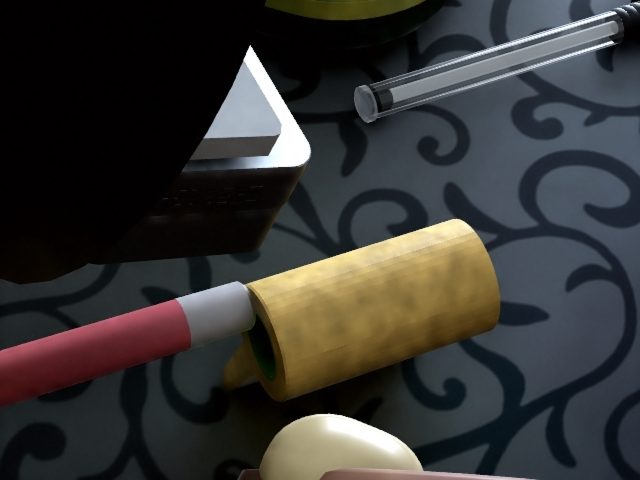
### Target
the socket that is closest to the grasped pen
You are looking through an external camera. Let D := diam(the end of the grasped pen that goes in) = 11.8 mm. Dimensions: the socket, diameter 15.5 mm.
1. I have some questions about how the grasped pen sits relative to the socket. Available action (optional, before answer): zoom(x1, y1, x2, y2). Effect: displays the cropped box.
zoom(40, 180, 340, 480)
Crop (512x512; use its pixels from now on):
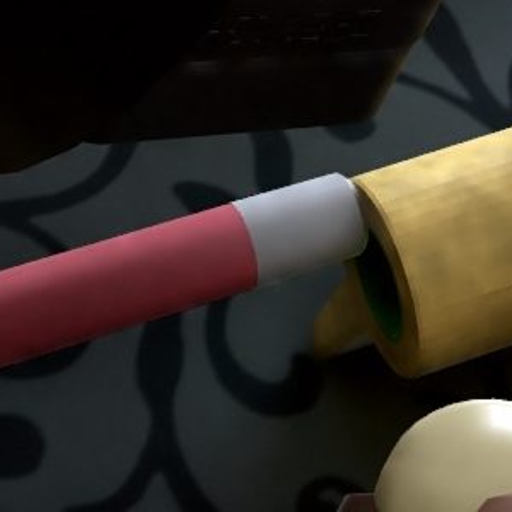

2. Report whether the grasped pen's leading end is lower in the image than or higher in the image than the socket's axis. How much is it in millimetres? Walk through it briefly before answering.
Leading end at [354, 211], socket at [377, 279]
Gap along the axis ≈ 0.3 mm
Pushed straight in, it lands at [356, 211]
Its miss has a component of 71.8 px up in the image
Scale that way ≈ 7.62 px/mm
Offset = 71.8 / 7.62 = 9.4 mm
Final answer: 9.4 mm higher

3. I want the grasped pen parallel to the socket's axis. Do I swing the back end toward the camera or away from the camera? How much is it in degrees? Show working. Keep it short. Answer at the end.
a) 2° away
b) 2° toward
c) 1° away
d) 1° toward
Leading end at [354, 211]
30 mm back along its center line: [139, 277]
If it were straight, that would be at [138, 280]
The difference has a component of 1.2 px toward the camera
At about 1.53 px/mm, that's 1.2 / 1.53 = 0.8 mm
Its back end leans asin(0.8 / 30) = 2° that way, so its leading end points away from the camera
Final answer: a

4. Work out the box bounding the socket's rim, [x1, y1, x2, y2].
[353, 223, 401, 336]

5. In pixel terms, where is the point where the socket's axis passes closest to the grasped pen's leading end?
[375, 280]
